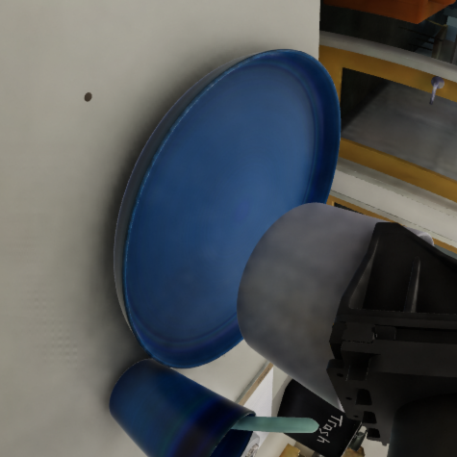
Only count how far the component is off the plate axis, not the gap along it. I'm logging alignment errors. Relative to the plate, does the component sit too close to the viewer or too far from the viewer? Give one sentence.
It sits too far from the viewer.

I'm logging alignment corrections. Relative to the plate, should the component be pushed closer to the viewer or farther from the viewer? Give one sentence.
It should be pushed closer to the viewer.

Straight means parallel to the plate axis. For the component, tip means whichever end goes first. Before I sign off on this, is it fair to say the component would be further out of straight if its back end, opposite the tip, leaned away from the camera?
No

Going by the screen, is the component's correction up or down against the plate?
The correction is up on the screen.

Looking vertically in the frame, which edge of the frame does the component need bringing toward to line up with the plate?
The top edge

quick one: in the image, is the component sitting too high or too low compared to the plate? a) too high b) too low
b
